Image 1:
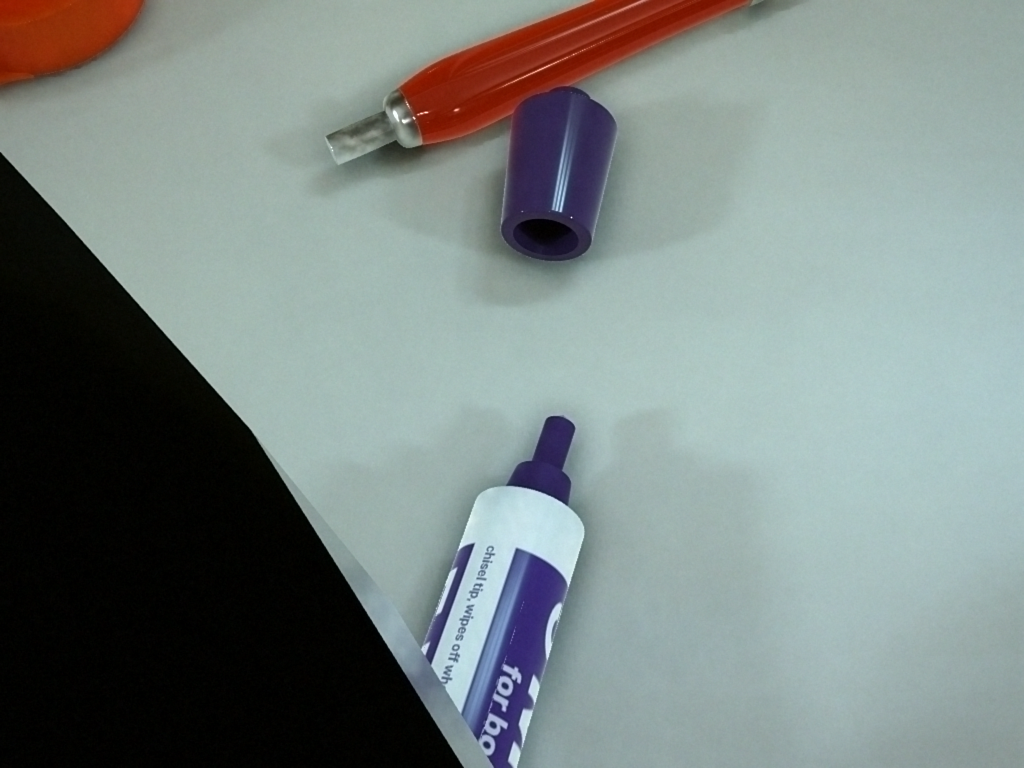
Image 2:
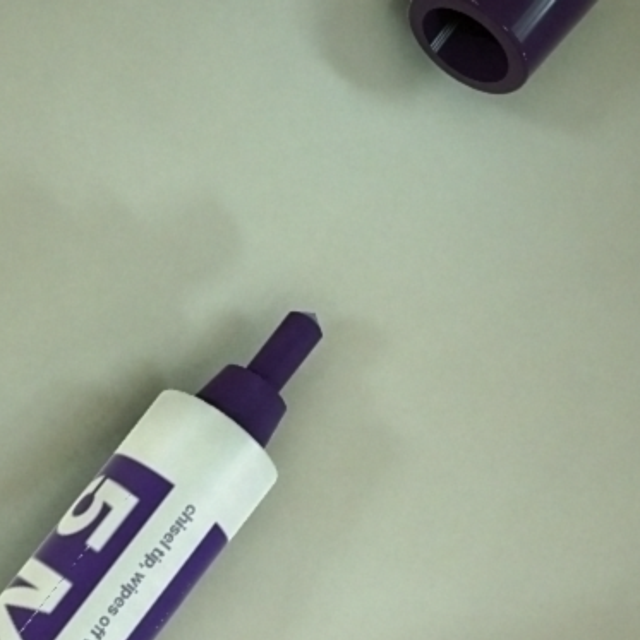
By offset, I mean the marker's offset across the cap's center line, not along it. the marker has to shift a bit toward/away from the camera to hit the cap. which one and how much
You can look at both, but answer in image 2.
toward, 6 mm
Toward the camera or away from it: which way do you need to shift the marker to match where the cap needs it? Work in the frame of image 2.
Toward
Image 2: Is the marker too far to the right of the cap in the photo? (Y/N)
Y
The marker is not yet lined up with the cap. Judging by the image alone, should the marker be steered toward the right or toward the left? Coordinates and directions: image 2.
Toward the left
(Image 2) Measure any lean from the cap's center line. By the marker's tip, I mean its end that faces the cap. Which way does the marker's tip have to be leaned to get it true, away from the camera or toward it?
Toward
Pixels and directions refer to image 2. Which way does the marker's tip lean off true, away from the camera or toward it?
Away
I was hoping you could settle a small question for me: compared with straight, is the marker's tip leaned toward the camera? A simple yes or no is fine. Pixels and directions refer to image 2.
No
